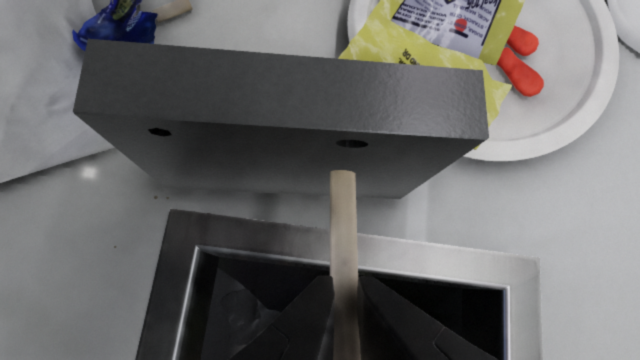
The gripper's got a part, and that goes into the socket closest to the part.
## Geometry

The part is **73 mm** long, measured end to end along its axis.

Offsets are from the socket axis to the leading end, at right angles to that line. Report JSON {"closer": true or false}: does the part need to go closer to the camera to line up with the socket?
{"closer": true}
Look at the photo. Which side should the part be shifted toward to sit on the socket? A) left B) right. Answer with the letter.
B
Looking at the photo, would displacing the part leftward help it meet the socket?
No
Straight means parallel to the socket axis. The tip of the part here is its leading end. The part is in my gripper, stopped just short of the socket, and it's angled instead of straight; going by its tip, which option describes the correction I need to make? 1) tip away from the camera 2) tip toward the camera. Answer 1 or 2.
2
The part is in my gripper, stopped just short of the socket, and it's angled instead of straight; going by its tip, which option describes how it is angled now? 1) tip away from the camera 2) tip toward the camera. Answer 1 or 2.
1
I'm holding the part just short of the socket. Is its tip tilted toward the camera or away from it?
Away from the camera.
